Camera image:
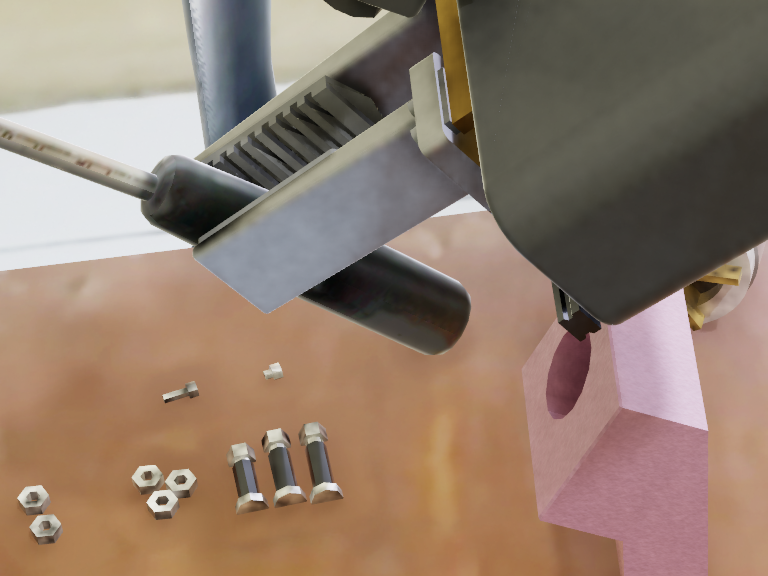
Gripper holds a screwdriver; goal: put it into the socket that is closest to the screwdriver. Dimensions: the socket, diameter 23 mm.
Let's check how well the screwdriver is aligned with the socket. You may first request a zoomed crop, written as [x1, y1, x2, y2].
[270, 156, 690, 576]
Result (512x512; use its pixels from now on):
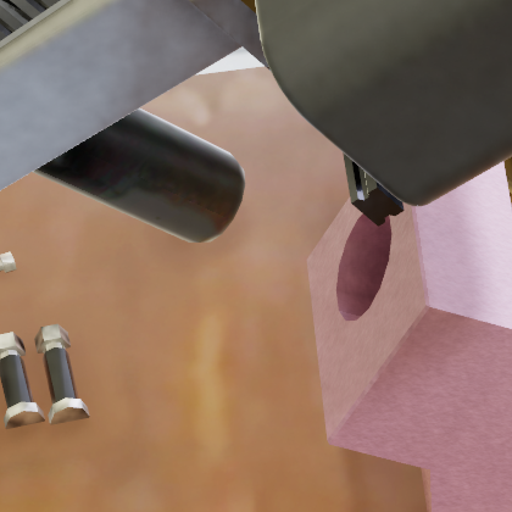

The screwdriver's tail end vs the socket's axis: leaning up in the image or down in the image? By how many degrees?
7.5° up

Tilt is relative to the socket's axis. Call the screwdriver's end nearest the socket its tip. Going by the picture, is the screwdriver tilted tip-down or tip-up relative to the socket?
tip-down

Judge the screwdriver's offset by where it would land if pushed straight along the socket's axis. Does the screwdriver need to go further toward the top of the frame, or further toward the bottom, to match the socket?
Further toward the bottom

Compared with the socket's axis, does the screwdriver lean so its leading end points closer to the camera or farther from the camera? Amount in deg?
8.2° farther

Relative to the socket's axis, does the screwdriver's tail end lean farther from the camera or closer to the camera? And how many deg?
8.2° closer

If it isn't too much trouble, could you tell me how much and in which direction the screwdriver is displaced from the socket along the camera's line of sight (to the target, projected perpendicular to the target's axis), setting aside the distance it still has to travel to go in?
8.2 mm toward the camera

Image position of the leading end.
(224,204)

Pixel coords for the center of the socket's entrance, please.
(363,262)

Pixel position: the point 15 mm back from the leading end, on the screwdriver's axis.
(157,174)

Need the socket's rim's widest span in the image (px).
120

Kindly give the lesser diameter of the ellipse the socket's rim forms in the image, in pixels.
46

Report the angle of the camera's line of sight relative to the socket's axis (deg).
67.2

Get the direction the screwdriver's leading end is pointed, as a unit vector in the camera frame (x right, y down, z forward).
[0.82, 0.36, 0.45]

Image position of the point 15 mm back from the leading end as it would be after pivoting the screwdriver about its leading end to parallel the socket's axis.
(149,183)

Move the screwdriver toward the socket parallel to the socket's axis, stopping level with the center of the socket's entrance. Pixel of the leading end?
(385,248)

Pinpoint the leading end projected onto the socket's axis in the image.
(204,219)
